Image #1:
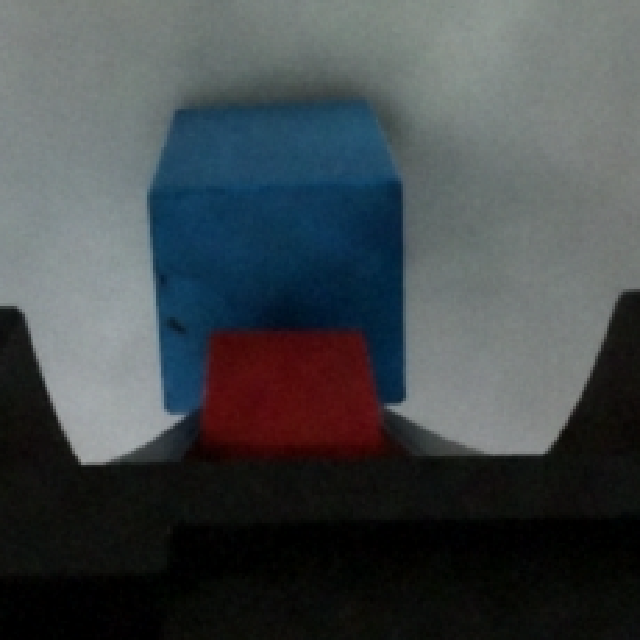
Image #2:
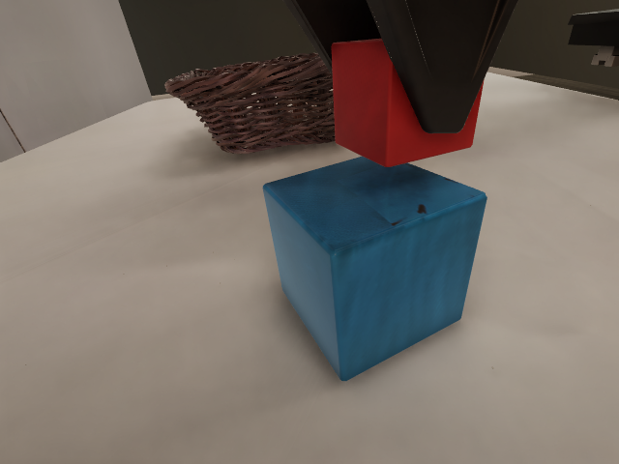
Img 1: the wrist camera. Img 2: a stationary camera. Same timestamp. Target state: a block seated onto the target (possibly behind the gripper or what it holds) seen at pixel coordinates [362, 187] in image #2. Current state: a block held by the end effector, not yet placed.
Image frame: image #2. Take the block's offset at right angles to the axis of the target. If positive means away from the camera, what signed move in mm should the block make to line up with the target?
-9 mm
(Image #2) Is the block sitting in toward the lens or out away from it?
out
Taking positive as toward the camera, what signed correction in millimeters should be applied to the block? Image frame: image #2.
+9 mm
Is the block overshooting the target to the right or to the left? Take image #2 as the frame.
right
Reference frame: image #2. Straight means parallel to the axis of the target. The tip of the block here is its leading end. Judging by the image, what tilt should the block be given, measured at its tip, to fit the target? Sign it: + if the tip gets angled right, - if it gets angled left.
1.8°
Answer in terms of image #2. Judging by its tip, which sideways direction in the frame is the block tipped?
Left
